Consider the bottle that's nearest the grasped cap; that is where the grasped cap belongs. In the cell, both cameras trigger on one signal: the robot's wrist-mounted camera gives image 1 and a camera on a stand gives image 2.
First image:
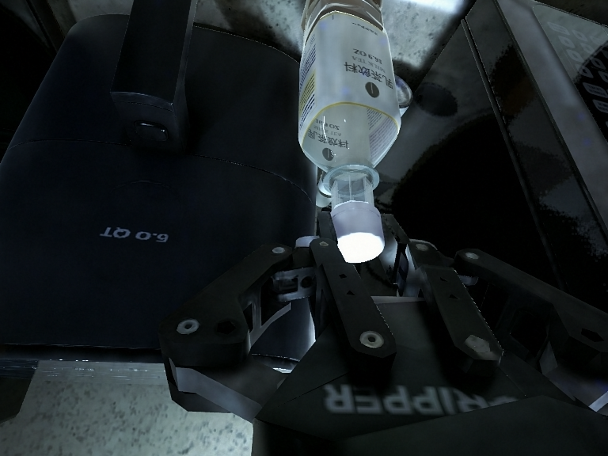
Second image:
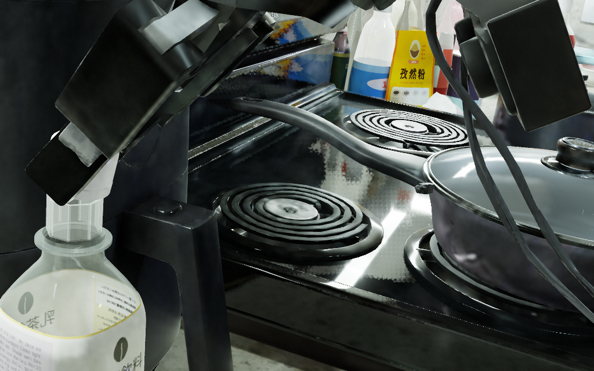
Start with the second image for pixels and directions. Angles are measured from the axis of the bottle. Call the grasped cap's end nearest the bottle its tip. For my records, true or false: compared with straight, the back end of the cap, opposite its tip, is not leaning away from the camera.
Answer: True
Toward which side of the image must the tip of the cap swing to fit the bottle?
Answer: Right
